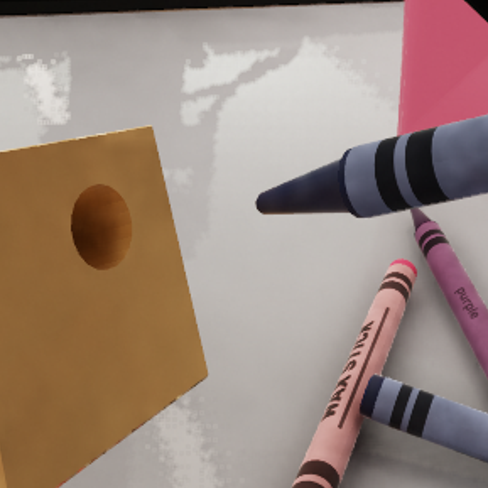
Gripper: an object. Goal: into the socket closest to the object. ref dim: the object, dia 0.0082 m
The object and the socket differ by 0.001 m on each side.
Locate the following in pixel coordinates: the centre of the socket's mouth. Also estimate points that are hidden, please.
x=102, y=226

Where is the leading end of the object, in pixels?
x=260, y=204

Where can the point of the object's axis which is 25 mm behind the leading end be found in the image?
x=445, y=163

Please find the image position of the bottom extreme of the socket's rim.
x=110, y=269

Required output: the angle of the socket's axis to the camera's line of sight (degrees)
50°

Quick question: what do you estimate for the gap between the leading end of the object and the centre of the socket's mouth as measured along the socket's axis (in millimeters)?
19 mm

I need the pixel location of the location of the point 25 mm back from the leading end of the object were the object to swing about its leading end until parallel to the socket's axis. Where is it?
x=450, y=147

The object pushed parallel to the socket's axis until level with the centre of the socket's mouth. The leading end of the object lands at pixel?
x=126, y=244

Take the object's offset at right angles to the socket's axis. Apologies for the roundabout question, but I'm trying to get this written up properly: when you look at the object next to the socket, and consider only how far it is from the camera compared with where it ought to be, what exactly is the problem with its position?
It's too far from the camera

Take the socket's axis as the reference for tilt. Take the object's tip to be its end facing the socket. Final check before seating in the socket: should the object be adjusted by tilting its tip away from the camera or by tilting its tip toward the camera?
It should be adjusted by tilting its tip 7° toward the camera.

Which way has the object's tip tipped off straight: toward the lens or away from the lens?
Away from the lens, by 7°.

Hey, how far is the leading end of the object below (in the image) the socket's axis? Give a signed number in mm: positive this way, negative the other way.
3

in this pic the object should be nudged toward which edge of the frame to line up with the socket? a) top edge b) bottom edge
a

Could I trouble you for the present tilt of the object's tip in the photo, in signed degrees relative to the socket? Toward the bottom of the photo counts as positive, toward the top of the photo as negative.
-3°

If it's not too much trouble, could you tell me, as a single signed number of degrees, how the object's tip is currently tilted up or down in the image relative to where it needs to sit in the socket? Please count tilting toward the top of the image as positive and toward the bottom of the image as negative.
+3°

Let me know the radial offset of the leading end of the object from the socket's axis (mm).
4 mm
